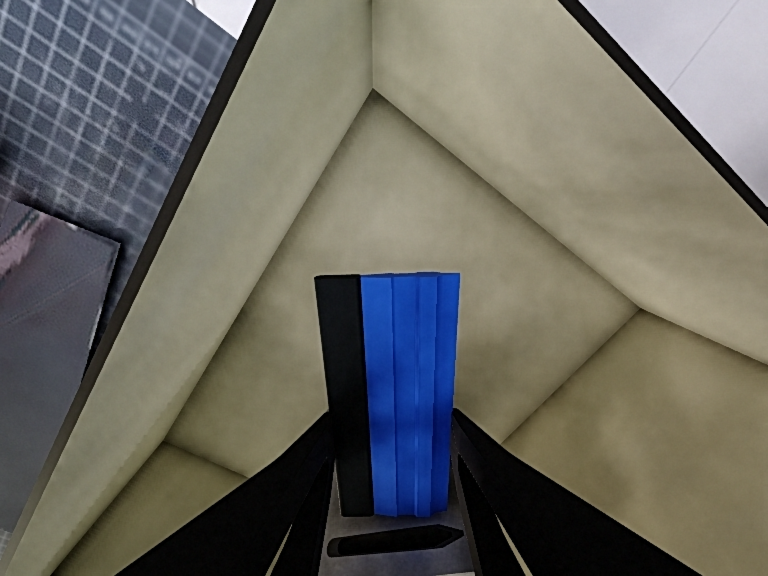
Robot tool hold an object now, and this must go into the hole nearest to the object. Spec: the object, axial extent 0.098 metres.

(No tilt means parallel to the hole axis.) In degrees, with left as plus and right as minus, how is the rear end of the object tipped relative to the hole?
-8°
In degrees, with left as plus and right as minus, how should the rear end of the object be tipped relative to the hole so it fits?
+8°
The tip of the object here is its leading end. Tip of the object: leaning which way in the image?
Left
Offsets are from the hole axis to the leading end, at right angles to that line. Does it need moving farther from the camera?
No.
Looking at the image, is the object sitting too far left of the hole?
No
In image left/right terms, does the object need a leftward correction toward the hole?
Yes
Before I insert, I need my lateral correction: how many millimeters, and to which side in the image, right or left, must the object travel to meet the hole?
2.3 mm, left
